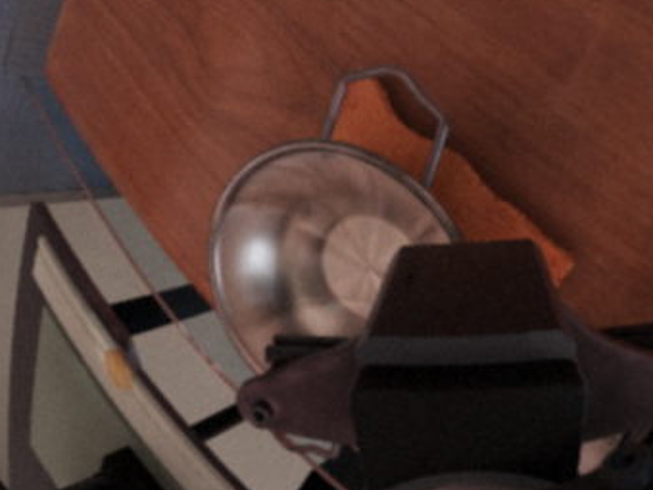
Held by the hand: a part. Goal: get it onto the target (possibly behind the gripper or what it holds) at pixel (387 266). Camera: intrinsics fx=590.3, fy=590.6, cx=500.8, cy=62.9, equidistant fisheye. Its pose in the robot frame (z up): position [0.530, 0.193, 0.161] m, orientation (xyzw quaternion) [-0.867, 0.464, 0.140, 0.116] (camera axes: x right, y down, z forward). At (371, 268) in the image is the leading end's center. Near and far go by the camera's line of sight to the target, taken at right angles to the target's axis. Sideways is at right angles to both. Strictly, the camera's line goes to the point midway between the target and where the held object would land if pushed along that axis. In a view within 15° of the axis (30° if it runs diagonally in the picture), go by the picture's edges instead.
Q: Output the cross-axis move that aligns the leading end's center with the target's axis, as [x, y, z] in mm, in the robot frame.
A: [-0.4, -1.5, 0.0]
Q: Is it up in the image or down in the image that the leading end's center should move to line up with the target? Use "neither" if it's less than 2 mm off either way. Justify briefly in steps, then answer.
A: Leading end at (371, 268), target at (387, 266)
Gap along the axis ≈ 9.2 mm
Pushed straight on, it lands at (384, 262)
Its miss has a component of 4.2 px up in the image
Scale that way ≈ 2.71 px/mm
Offset = 4.2 / 2.71 = 1.5 mm
Answer: neither
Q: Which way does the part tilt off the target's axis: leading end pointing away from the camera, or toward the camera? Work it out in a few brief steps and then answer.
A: If it were straight, the part would be seen about 36° from end-on
It's seen about 32° from end-on
Its rear end leans 36 - 32 = 4° toward the camera, so its leading end points away from the camera
Answer: away
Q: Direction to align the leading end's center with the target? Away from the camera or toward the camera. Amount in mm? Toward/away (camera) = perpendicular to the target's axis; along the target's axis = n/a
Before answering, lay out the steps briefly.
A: Leading end at (371, 268), target at (387, 266)
Gap along the axis ≈ 9.2 mm
Pushed straight on, it lands at (384, 262)
Its miss has a component of 0.9 px away from the camera
Scale that way ≈ 2.21 px/mm
Offset = 0.9 / 2.21 = 0.4 mm
Answer: toward, 0.4 mm
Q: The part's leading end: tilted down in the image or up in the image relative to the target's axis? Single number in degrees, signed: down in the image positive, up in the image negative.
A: -7
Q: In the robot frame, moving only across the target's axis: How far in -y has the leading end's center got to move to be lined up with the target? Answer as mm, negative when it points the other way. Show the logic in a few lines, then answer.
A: Move down in the image ≈ 1.5 mm, along [-0.48, -0.88, 0.00]
Move away from the camera ≈ -0.4 mm, along [-0.88, 0.48, 0.00]
y: 1.5 × -0.88 + -0.4 × 0.48 = -1.5 mm
Answer: 1.5
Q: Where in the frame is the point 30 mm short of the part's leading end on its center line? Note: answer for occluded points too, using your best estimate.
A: (330, 297)
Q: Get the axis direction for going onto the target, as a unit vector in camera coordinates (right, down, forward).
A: [0.35, 0.07, 0.93]
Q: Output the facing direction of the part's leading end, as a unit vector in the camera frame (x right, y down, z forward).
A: [0.23, 0.00, 0.97]
